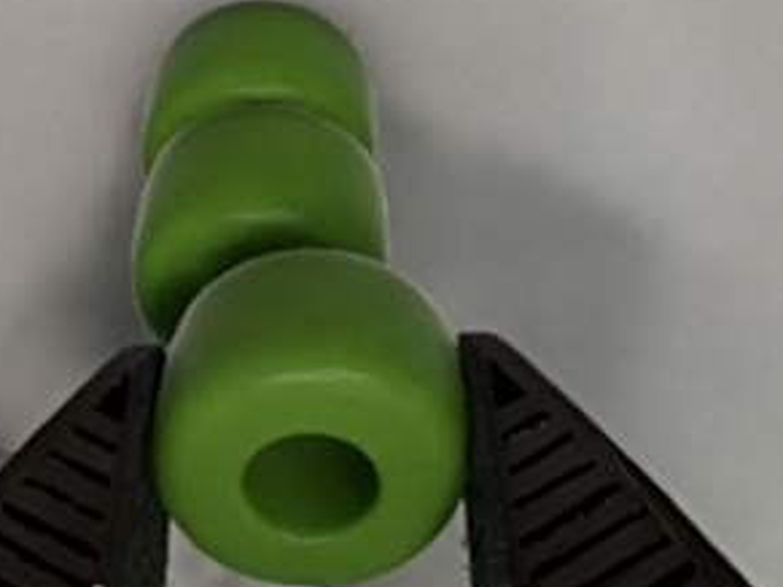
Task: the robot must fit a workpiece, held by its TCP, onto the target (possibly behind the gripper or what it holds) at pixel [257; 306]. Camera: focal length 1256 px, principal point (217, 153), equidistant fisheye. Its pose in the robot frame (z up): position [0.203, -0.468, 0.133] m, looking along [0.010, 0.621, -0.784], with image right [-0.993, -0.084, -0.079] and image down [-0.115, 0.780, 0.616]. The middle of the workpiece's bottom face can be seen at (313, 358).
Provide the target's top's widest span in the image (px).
243 px
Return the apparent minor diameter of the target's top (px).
172 px
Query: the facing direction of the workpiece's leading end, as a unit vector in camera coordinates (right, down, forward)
[0.08, -0.44, 0.89]
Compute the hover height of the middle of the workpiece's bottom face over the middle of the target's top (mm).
10.6 mm
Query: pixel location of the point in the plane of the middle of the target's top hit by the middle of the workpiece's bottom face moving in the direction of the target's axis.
(316, 282)
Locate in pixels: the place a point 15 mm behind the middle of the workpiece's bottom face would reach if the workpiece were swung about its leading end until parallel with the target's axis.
(309, 481)
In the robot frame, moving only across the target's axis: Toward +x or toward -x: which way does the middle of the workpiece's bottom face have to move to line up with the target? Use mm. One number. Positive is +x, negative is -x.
5.6
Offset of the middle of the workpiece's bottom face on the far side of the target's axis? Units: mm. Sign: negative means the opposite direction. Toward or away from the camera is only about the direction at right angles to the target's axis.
-3.8
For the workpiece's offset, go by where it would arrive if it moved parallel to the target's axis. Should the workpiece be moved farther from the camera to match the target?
Yes
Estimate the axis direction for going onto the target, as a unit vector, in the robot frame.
[0.00, 0.00, -1.00]
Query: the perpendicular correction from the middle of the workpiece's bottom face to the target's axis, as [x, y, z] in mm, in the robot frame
[5.6, 4.3, 0.0]
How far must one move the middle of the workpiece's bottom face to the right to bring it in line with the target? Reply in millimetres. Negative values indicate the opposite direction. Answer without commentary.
-6.0
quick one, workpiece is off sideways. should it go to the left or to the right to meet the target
to the left
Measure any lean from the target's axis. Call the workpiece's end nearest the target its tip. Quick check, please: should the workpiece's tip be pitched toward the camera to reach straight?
Yes
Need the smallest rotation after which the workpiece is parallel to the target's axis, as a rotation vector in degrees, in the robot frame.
[-12, -1, 0]
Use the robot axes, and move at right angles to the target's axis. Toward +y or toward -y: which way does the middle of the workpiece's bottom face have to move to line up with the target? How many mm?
+y, 4.3 mm
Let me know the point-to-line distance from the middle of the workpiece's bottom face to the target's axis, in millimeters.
7.1 mm
